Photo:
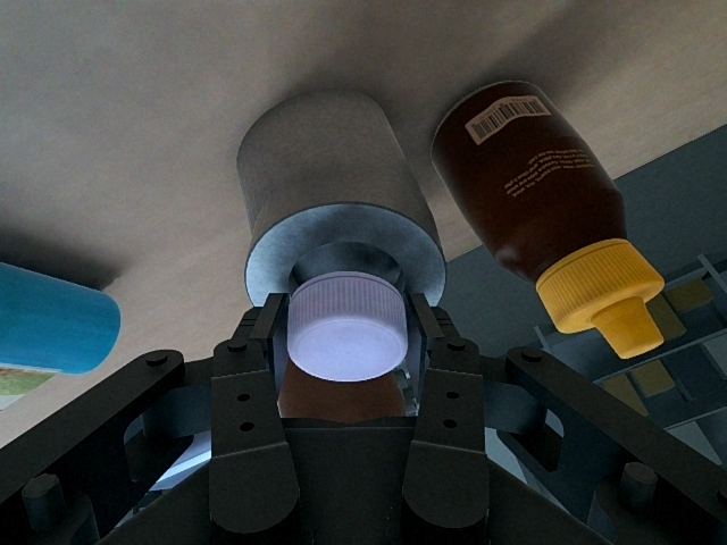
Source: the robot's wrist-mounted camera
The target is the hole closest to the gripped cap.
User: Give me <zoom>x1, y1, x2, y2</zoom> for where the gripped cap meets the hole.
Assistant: <zoom>240, 180, 450, 390</zoom>
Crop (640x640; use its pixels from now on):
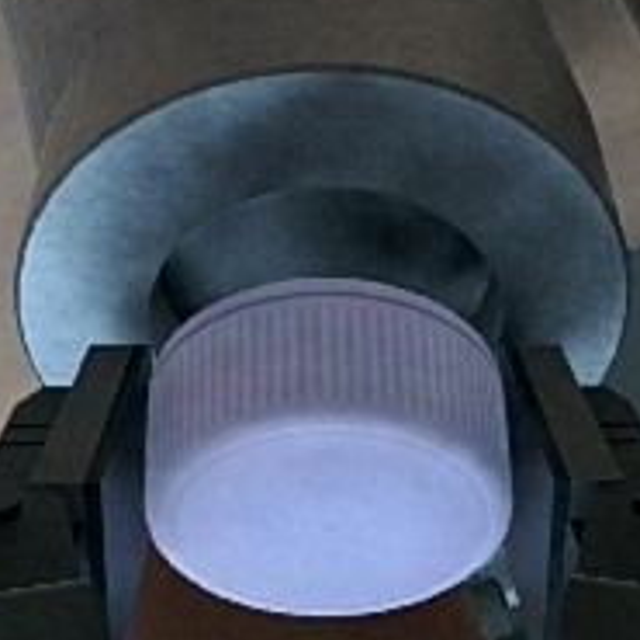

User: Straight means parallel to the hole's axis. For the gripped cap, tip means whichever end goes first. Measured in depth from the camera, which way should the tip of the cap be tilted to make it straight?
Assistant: Away from the camera

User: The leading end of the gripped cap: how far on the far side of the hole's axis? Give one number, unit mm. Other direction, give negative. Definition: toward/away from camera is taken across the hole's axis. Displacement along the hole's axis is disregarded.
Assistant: 5

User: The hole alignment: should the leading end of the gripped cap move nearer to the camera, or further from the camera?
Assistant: Nearer
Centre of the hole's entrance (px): [326, 326]
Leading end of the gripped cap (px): [326, 391]
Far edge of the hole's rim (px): [328, 444]
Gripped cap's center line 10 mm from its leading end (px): [326, 460]
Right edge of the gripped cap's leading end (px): [499, 389]
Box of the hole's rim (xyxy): [146, 186, 502, 444]
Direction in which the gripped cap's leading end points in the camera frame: [-0.03, -0.73, 0.69]
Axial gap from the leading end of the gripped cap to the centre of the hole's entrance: 6 mm
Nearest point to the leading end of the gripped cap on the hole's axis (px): [327, 364]
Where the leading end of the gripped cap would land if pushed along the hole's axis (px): [325, 353]
